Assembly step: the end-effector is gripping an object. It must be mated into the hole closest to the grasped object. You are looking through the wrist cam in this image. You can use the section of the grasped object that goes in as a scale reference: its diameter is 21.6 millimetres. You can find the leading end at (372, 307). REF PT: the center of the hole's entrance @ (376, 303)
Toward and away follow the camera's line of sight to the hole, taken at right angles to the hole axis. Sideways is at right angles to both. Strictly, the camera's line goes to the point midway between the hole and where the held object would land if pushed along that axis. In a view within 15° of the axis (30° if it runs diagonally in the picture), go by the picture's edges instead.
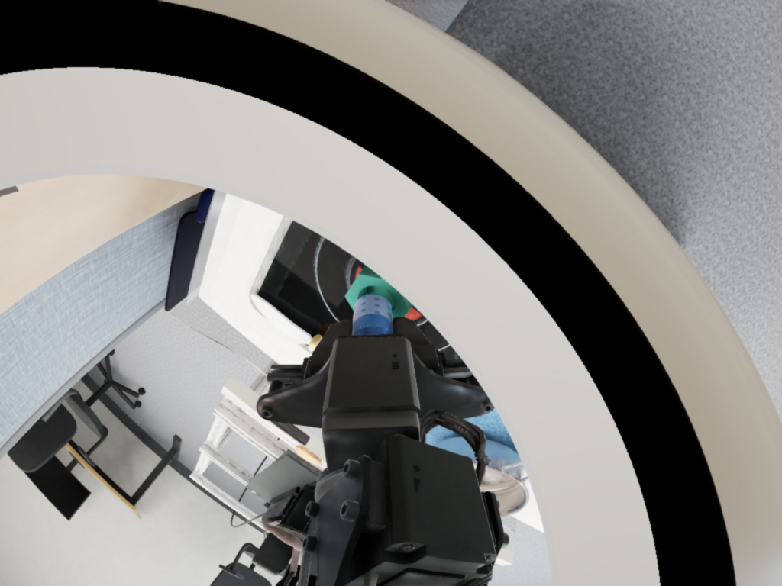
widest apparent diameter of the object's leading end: 38 px
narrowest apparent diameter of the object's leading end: 30 px
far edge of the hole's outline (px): (367, 315)
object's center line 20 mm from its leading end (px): (372, 330)
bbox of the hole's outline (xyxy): [357, 285, 395, 319]
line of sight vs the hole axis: 40°
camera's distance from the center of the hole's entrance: 21.8 cm
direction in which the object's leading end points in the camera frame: [-0.04, -0.56, 0.83]
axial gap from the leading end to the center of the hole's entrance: 5 mm
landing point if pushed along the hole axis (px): (375, 303)
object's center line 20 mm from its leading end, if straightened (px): (359, 328)
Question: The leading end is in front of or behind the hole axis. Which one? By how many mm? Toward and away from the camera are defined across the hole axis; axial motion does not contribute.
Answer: 0 mm
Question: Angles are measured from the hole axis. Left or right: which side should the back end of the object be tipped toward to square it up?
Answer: Left
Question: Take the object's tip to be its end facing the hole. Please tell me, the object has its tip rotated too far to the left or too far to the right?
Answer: Too far to the left.
